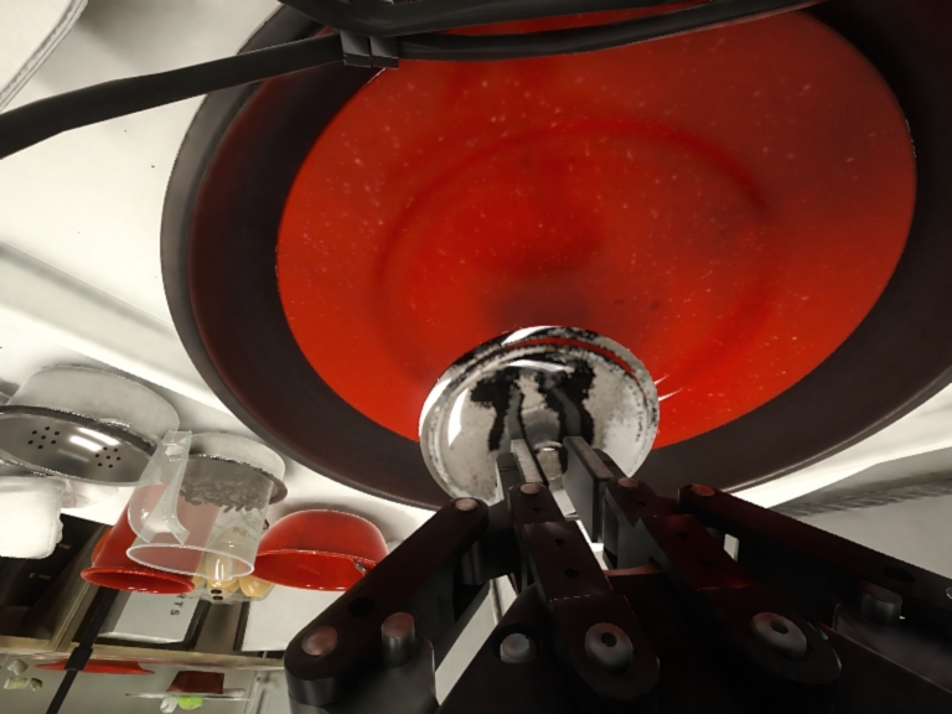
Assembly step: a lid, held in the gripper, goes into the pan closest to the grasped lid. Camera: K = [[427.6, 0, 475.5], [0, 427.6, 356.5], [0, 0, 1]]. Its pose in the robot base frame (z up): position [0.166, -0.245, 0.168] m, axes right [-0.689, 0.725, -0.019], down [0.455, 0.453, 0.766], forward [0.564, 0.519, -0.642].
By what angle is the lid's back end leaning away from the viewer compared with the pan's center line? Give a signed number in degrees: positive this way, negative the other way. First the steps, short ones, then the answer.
If it were straight, the lid would be seen about 60° from end-on
It's seen about 40° from end-on
Its back end leans 60 - 40 = 20° toward the viewer, so its leading end points away from the viewer
Answer: -20
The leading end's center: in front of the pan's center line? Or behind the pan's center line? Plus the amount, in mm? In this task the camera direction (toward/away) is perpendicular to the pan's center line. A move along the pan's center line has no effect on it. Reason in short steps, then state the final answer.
Leading end at [539, 433], pan at [565, 398]
Gap along the axis ≈ 18.7 mm
Pushed straight in, it lands at [536, 395]
Its miss has a component of 5.1 px toward the viewer
Scale that way ≈ 1.3 px/mm
Offset = 5.1 / 1.3 = 3.9 mm
Answer: 3.9 mm in front
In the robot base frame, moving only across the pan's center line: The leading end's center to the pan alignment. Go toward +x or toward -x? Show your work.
Move to the right ≈ 12.5 mm, along [-0.82, 0.58, 0.00]
Move away from the viewer ≈ 3.9 mm, along [0.58, 0.82, 0.00]
x: 12.5 × -0.82 + 3.9 × 0.58 = -8.0 mm
Answer: -x
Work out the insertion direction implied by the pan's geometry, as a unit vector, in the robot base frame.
[0.00, 0.00, -1.00]
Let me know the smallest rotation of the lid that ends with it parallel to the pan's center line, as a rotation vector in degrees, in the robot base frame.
[-12, 19, 0]
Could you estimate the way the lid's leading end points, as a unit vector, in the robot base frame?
[0.33, 0.20, -0.92]
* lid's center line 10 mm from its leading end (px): [544, 449]
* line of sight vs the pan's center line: 56 degrees
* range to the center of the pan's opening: 19.2 cm
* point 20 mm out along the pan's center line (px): [571, 438]
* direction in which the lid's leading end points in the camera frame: [-0.06, -0.47, 0.88]
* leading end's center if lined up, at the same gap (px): [570, 435]
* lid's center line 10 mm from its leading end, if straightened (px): [541, 456]
